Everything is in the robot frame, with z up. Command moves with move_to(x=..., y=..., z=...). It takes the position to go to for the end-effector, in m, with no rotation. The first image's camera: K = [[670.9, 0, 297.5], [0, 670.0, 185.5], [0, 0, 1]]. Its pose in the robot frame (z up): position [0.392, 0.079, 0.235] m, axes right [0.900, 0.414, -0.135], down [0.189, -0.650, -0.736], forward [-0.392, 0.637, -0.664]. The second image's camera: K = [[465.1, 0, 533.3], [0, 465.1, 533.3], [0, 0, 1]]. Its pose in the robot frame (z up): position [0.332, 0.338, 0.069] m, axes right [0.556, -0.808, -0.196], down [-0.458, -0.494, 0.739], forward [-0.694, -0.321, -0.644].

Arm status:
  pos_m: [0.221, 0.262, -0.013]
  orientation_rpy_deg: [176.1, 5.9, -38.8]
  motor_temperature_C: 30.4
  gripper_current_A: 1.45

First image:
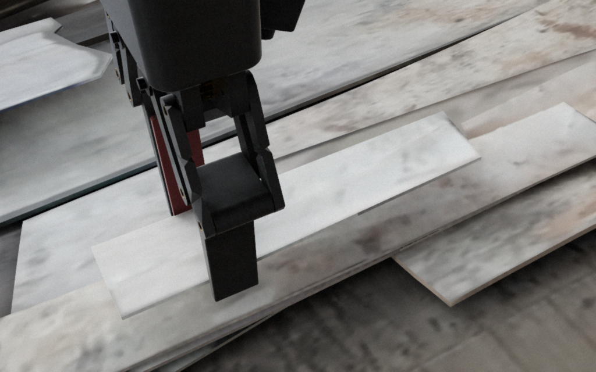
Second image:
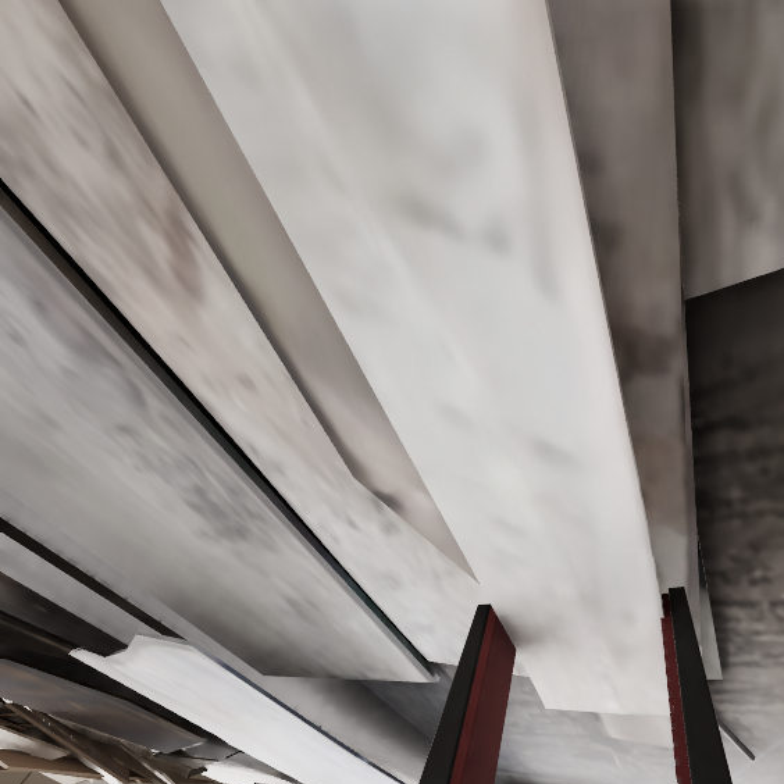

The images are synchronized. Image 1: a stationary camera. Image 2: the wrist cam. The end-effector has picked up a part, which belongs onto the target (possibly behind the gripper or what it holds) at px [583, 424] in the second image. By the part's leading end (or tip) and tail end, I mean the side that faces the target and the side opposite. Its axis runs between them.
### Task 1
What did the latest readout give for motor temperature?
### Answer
30.4 C

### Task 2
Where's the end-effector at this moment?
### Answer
[0.221, 0.262, -0.013]

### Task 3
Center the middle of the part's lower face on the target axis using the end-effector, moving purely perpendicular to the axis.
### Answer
move_to(x=0.232, y=0.260, z=-0.013)
